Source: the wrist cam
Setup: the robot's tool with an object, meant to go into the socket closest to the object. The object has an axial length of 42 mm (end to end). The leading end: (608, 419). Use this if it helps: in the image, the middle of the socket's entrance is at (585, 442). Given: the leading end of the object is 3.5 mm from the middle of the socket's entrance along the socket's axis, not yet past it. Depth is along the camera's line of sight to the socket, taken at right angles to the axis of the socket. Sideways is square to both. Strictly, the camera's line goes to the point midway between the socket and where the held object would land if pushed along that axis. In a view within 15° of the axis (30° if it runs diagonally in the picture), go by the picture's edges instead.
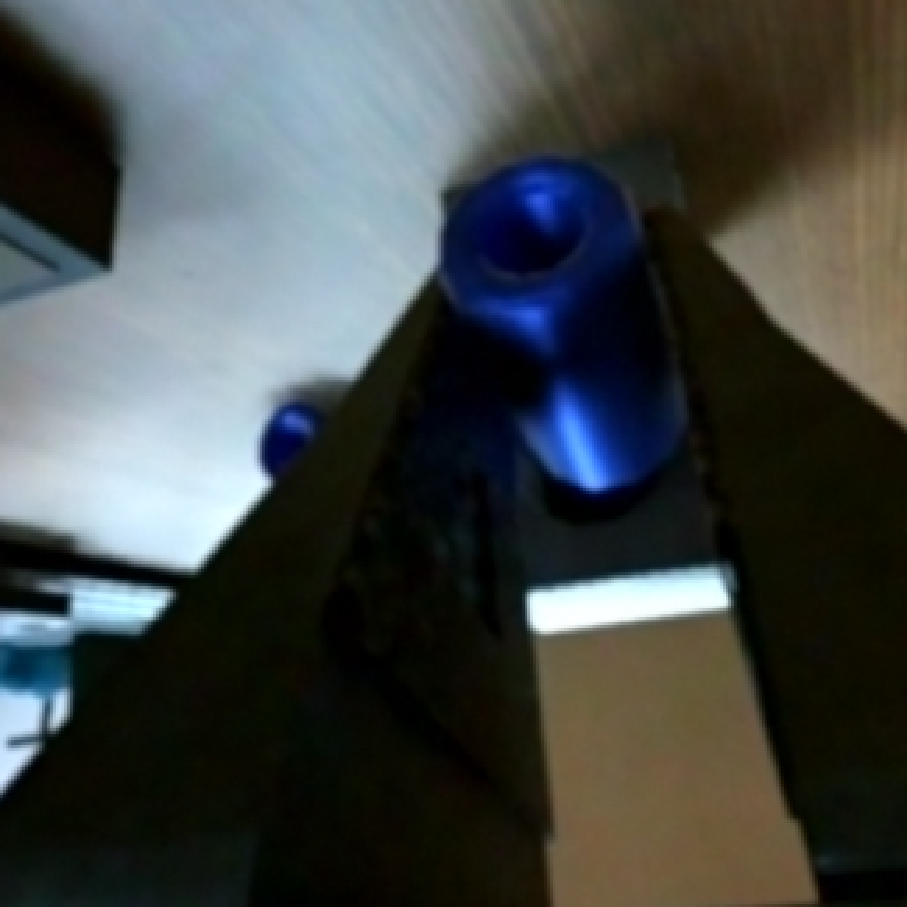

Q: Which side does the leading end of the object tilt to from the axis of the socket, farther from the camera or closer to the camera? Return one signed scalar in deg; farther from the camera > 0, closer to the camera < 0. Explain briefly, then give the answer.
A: Leading end at (608, 419)
30 mm back along its center line: (555, 290)
If it were straight, that would be at (569, 342)
The difference has a component of 55.7 px farther from the camera
At about 7.91 px/mm, that's 55.7 / 7.91 = 7.0 mm
Its rear end leans asin(7.0 / 30) = 13° that way, so its leading end points closer to the camera
=> -13
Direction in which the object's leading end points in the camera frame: [0.30, 0.63, 0.72]
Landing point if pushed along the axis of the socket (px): (611, 426)
